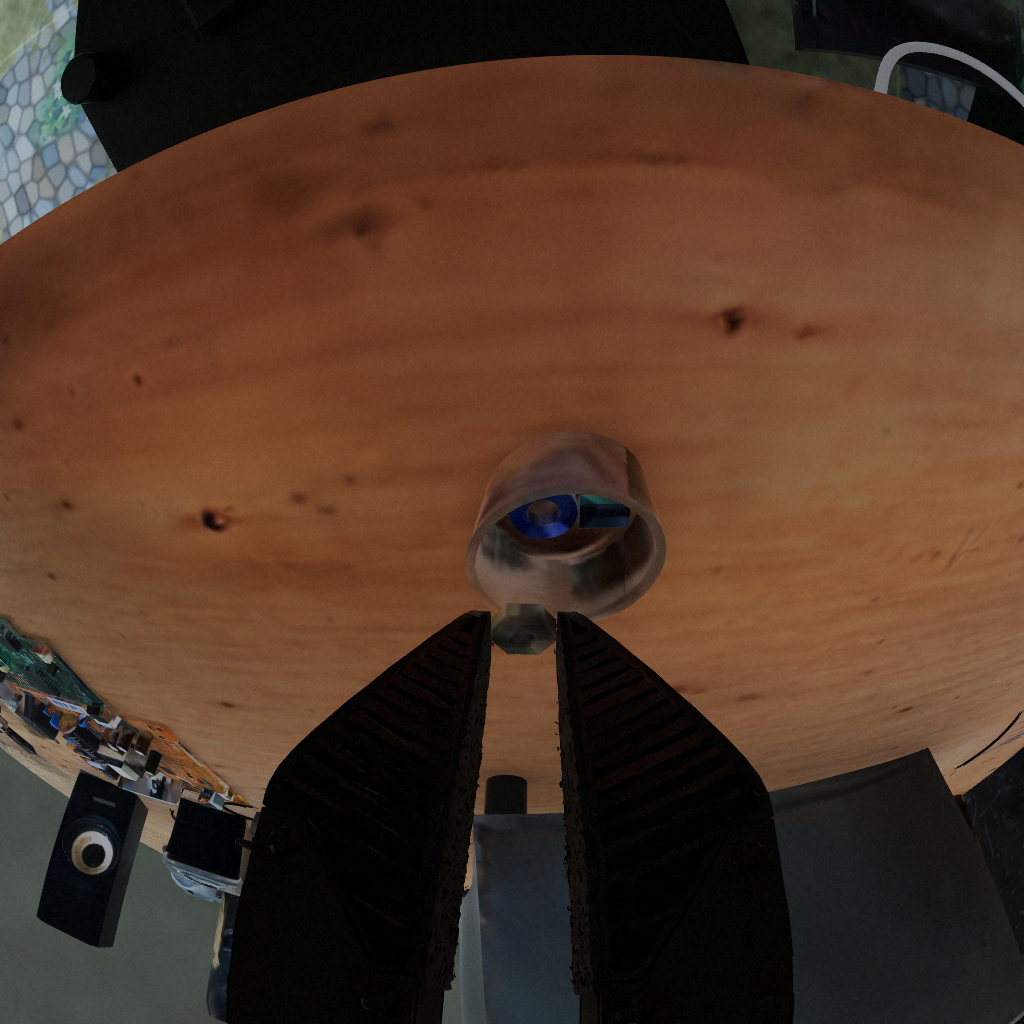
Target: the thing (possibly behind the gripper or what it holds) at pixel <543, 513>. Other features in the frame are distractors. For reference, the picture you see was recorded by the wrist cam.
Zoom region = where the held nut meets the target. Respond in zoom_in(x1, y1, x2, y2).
zoom_in(440, 480, 680, 720)
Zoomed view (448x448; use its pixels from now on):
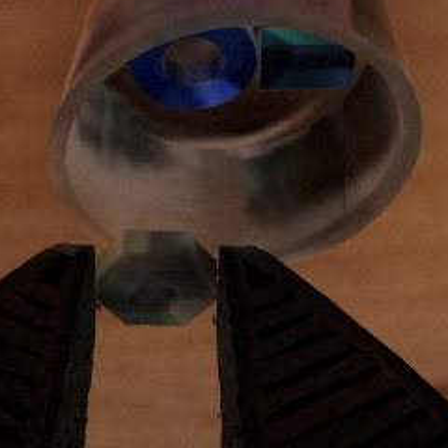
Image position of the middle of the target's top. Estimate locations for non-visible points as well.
[193, 63]
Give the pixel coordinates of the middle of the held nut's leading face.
[156, 260]
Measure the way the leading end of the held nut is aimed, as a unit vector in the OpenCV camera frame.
[0.04, -0.71, 0.71]
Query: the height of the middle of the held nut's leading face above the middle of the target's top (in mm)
26.7 mm
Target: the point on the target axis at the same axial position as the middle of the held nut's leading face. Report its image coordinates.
[200, 228]
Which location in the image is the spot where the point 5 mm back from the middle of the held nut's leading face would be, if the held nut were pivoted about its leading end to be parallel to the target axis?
[156, 297]
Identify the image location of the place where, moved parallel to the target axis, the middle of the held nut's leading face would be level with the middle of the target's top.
[156, 95]
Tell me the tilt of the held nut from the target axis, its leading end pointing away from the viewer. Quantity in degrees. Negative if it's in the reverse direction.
-5
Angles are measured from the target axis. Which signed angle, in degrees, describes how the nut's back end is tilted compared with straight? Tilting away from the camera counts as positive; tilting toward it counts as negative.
+5°
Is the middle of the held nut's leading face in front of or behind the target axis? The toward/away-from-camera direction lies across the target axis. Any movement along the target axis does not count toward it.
Behind
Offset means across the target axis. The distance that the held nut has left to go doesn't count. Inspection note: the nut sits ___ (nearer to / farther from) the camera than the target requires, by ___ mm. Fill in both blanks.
Farther from, 5.3 mm
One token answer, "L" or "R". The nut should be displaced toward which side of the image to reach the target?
R
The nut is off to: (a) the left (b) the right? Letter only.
a
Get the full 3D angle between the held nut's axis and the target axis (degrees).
5 degrees
